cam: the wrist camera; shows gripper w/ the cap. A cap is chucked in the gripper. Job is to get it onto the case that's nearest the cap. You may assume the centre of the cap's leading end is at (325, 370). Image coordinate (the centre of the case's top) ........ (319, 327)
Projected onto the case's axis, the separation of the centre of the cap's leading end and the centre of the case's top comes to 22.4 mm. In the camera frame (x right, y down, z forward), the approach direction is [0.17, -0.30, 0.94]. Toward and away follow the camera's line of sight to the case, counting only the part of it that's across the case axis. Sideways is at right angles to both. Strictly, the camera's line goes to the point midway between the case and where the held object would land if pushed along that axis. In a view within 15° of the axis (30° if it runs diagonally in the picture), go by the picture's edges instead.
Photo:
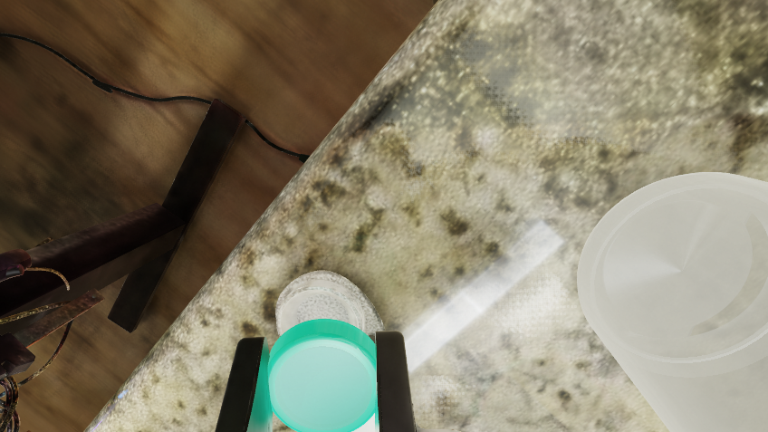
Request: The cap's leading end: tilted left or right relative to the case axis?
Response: Left
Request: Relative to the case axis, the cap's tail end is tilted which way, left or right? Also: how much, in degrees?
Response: 8° right
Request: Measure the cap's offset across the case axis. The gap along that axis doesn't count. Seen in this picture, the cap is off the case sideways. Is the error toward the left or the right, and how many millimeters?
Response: Toward the right, 6.6 mm
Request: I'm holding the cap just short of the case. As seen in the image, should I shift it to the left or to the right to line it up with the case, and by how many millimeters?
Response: To the left, 6.6 mm
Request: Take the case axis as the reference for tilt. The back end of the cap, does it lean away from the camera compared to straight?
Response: No
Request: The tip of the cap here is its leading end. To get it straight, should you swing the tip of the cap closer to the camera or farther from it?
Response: closer
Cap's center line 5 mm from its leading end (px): (324, 381)
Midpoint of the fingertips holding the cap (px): (323, 362)
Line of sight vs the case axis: 30°
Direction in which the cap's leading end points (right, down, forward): [0.01, -0.30, 0.96]
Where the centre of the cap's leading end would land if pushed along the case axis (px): (339, 331)
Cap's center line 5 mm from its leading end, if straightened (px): (321, 381)
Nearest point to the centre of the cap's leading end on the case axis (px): (301, 365)
